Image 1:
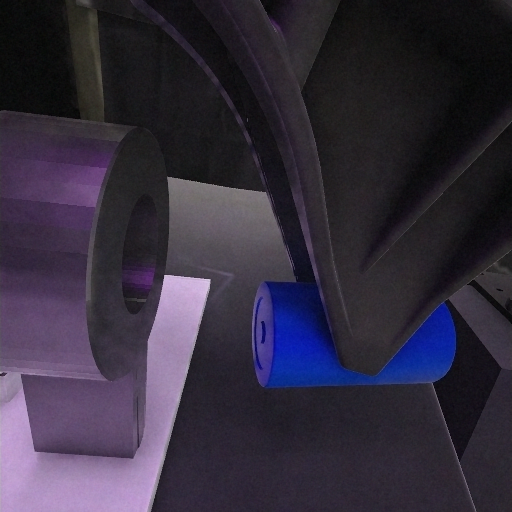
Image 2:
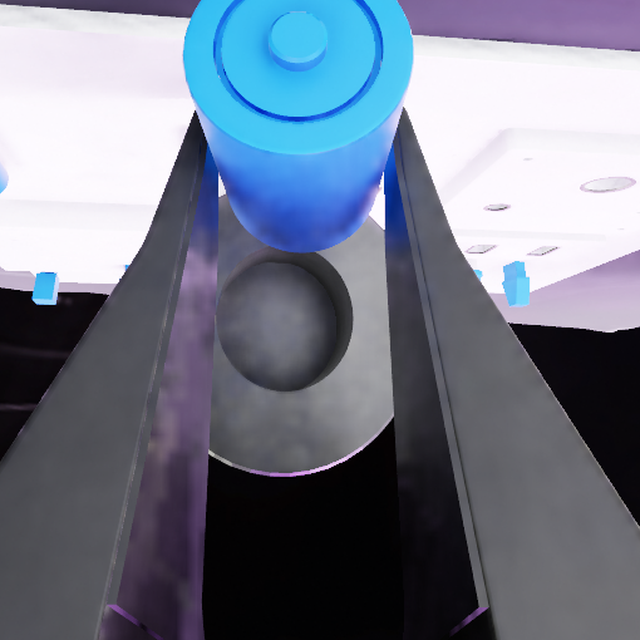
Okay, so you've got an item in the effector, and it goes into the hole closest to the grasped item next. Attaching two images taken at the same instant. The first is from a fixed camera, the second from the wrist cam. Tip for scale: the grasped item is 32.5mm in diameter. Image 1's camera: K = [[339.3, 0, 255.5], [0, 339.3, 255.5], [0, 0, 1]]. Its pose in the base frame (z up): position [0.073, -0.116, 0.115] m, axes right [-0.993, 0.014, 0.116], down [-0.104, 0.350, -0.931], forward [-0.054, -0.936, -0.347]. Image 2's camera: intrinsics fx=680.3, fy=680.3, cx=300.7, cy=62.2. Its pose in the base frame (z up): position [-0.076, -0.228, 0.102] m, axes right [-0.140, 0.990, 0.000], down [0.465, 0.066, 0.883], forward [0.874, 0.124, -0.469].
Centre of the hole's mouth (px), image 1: (142, 254)
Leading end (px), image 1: (259, 332)
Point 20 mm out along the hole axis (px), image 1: (212, 261)
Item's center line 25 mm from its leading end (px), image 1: (333, 333)
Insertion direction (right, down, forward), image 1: [-0.99, -0.10, -0.05]
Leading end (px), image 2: (302, 176)
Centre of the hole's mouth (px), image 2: (285, 314)
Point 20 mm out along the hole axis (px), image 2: (296, 301)
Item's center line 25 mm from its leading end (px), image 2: (300, 132)
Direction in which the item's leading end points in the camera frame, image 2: [0.01, 0.47, 0.88]
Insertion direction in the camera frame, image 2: [-0.14, 0.46, 0.87]
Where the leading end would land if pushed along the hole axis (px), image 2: (282, 221)
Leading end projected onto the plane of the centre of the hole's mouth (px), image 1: (143, 322)

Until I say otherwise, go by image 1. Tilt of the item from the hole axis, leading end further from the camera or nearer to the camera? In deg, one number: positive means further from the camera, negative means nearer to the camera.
-8

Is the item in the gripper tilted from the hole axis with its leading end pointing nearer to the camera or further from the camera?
Nearer

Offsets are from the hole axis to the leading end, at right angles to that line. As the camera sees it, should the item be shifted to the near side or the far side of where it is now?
the near side

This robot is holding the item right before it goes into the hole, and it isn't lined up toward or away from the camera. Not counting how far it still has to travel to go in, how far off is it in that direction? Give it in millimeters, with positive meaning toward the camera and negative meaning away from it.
-12 mm

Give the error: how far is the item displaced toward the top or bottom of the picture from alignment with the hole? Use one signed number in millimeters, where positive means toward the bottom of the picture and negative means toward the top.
+20 mm

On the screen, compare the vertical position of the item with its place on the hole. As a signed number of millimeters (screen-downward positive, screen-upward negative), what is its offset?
+20 mm

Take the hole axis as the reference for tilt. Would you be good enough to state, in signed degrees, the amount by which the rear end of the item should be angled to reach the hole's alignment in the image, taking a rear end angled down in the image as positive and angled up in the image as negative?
+4°

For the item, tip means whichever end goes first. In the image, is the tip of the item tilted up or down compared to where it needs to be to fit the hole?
down

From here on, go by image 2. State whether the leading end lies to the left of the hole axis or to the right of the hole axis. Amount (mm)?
Left, 1 mm

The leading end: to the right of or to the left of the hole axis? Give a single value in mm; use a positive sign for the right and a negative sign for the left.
-1

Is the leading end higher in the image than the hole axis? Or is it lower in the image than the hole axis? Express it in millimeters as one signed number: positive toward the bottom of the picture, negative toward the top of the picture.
-23

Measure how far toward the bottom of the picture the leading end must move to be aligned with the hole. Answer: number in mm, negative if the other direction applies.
+23

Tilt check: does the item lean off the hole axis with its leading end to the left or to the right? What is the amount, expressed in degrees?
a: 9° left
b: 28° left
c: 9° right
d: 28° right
c

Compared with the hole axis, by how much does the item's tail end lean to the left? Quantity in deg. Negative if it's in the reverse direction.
+9
